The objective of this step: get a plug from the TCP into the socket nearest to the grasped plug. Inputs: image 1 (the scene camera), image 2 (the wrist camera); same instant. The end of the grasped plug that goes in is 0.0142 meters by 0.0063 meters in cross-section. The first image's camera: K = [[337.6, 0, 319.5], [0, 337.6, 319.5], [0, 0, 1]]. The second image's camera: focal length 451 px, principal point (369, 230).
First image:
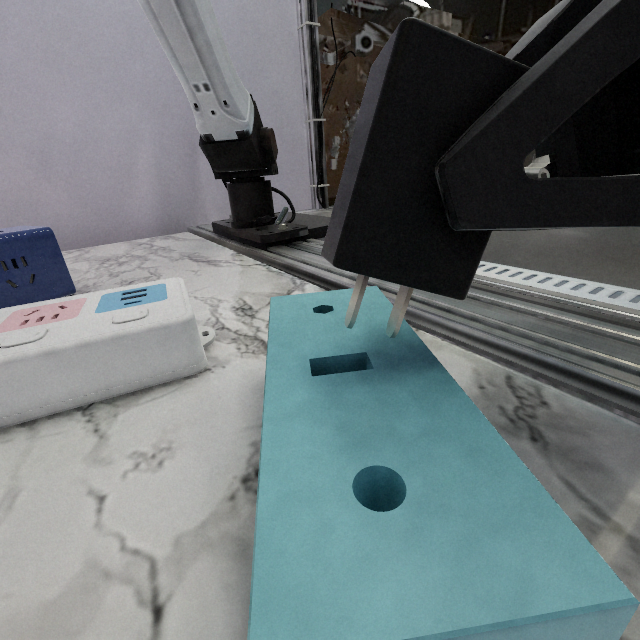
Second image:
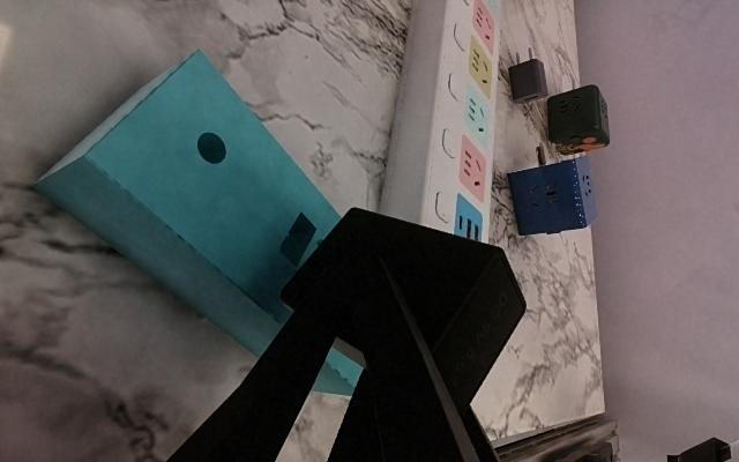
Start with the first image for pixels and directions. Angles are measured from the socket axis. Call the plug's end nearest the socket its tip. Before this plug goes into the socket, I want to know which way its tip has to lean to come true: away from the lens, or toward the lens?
Away from the lens

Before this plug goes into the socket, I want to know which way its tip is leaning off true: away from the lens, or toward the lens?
Toward the lens

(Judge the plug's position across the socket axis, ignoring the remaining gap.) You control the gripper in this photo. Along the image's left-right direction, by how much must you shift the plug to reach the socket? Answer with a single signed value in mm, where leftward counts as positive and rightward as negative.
+8.4 mm

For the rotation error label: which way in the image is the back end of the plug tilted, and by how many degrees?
Right, 18.6°

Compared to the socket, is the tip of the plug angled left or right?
Left.

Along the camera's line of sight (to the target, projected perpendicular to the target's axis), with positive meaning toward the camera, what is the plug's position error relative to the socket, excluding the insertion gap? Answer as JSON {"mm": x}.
{"mm": -3.1}

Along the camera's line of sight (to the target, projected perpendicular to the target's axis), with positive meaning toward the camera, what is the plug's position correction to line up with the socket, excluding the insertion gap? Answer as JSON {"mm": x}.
{"mm": 3.1}

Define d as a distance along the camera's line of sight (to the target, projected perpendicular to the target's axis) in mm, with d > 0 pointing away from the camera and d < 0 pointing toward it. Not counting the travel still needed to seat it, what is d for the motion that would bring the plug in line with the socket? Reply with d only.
-3.1
